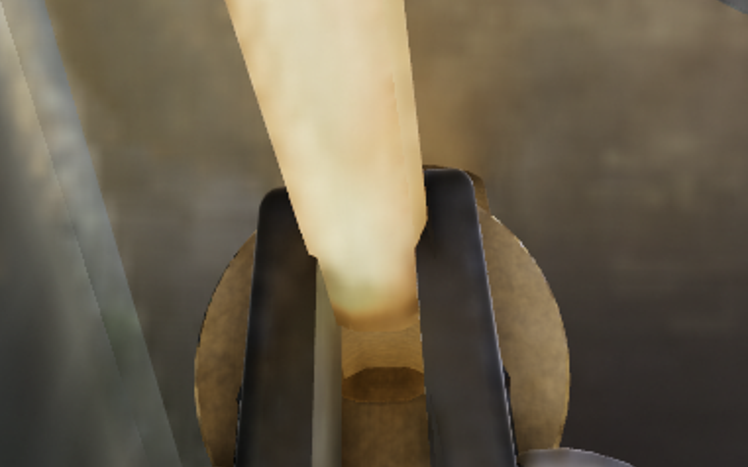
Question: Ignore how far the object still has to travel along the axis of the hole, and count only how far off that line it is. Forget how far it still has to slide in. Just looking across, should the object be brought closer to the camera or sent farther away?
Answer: closer
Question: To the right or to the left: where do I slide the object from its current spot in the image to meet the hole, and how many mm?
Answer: To the left, 1 mm
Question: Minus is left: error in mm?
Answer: 1 mm
